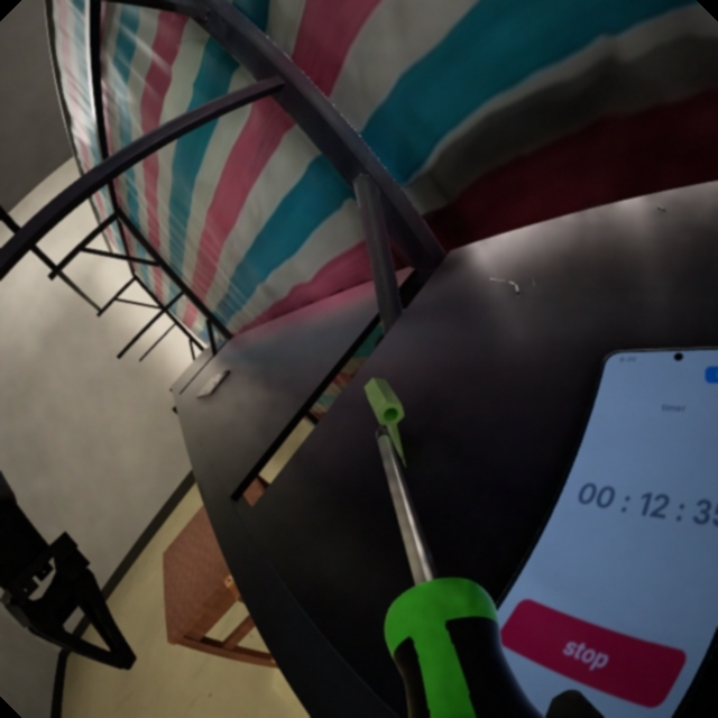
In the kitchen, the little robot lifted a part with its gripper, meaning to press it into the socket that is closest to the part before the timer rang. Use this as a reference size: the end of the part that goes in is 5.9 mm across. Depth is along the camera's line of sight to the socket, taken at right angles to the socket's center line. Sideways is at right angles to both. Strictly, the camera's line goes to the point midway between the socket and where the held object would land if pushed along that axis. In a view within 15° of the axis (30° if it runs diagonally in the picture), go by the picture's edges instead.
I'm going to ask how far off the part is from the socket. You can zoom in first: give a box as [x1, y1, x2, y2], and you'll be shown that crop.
[340, 360, 460, 480]
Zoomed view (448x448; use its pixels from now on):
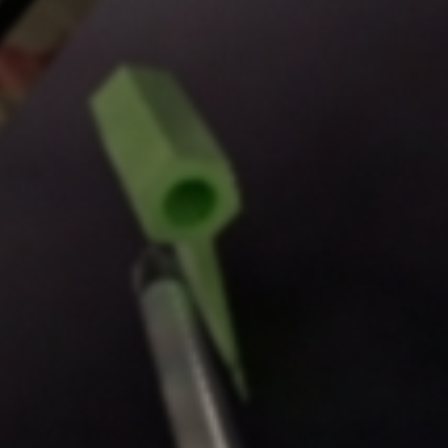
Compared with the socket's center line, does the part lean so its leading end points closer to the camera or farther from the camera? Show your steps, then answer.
If it were straight, the part would be seen about 35° from end-on
It's seen about 22° from end-on
Its back end leans 35 - 22 = 13° closer to the camera, so its leading end points farther from the camera
Final answer: farther
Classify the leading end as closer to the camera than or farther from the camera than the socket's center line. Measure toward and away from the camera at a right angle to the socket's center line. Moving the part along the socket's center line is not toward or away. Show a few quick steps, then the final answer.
Leading end at (150, 253), socket at (190, 203)
Gap along the axis ≈ 1.6 mm
Pushed straight in, it lands at (147, 247)
Its miss has a component of 20.1 px farther from the camera
Scale that way ≈ 6.26 px/mm
Offset = 20.1 / 6.26 = 3.2 mm
Final answer: farther
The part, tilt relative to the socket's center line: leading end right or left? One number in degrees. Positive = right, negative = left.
3
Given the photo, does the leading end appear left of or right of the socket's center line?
left
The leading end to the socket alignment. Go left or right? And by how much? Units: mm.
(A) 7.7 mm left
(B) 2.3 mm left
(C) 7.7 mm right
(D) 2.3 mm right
C
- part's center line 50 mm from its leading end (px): (207, 442)
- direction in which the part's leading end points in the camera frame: [-0.05, -0.17, 0.98]
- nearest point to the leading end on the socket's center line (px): (193, 208)
